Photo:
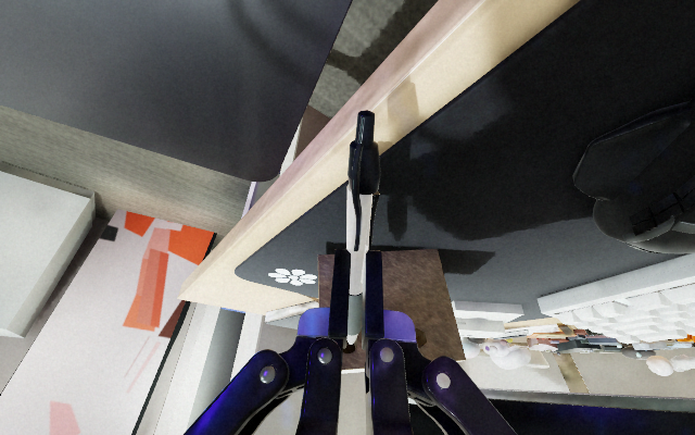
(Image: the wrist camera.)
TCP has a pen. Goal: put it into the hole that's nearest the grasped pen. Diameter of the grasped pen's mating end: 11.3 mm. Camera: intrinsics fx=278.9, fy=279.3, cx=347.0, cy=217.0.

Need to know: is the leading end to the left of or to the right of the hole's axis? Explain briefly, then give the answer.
Leading end at (351, 341), hole at (348, 343)
Gap along the axis ≈ 7.4 mm
Pushed straight in, it lands at (350, 343)
Its miss has a component of 2.5 px to the right
Scale that way ≈ 1.52 px/mm
Offset = 2.5 / 1.52 = 1.6 mm
Answer: Right
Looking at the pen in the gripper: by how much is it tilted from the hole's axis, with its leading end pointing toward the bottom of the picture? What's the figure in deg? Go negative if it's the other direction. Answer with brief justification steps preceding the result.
Leading end at (351, 341)
50 mm back along its center line: (354, 293)
If it were straight, that would be at (355, 327)
The difference has a component of 35.2 px toward the top of the picture
At about 2.05 px/mm, that's 35.2 / 2.05 = 17.2 mm
Its rear end leans asin(17.2 / 50) = 20° that way, so its leading end points toward the bottom of the picture
Answer: 20
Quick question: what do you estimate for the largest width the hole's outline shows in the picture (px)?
21 px
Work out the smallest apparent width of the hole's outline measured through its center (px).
19 px
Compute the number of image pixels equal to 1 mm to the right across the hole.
1.5
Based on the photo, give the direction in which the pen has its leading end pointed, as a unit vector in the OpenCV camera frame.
[-0.03, 0.78, 0.62]
